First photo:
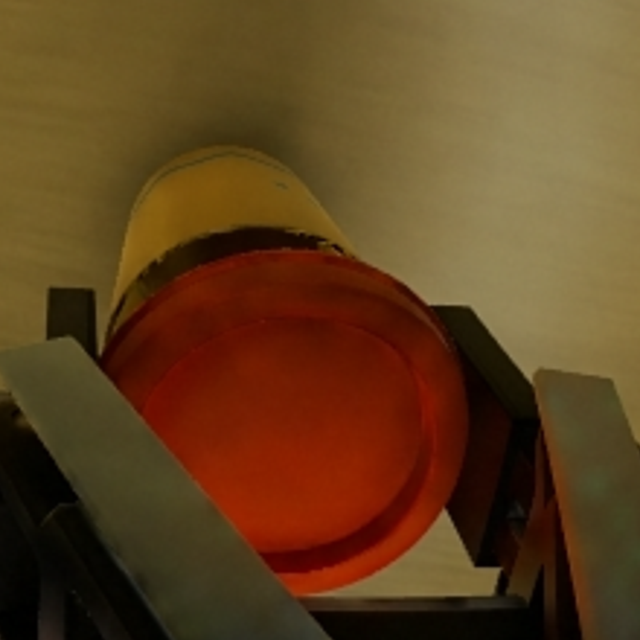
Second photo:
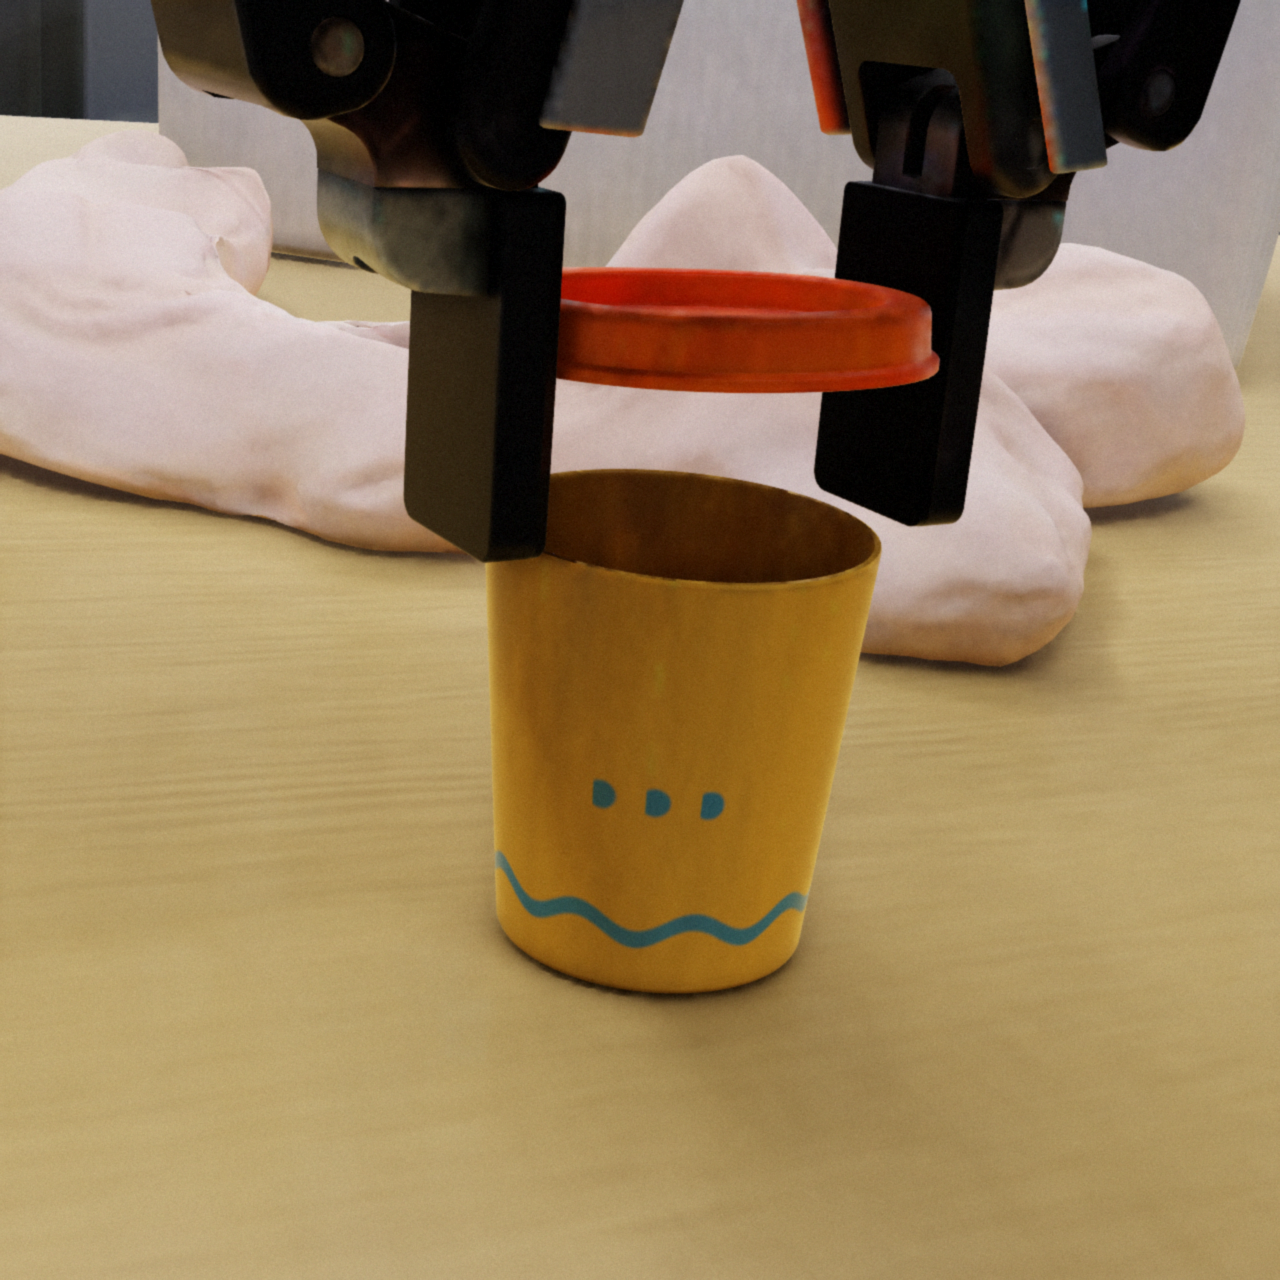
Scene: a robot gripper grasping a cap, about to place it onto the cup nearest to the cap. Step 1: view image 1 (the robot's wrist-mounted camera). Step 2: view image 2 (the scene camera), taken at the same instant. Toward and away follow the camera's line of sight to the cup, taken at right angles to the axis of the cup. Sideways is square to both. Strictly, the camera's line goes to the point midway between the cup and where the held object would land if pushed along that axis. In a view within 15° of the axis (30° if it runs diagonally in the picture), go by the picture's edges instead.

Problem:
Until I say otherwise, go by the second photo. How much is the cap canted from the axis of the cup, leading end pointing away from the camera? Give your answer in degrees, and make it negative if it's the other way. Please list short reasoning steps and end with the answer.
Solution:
If it were straight, the cap would be seen about 78° from end-on
It's seen about 81° from end-on
Its tail end leans 81 - 78 = 3° away from the camera, so its leading end points towards the camera
Answer: -3
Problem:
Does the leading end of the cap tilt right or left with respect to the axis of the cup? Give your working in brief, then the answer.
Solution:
Leading end at (700, 359)
10 mm back along its center line: (703, 269)
If it were straight, that would be at (710, 270)
The difference has a component of 6.4 px left
At about 9.01 px/mm, that's 6.4 / 9.01 = 0.7 mm
Its tail end leans asin(0.7 / 10) = 4° that way, so its leading end points right
Answer: right
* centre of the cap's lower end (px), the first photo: (276, 425)
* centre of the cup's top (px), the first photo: (256, 365)
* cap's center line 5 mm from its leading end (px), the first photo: (283, 445)
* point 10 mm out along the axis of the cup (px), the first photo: (266, 394)
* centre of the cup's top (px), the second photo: (684, 522)
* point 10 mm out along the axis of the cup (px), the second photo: (693, 438)
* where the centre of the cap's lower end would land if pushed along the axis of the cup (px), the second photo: (683, 521)
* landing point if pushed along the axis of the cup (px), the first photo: (255, 367)
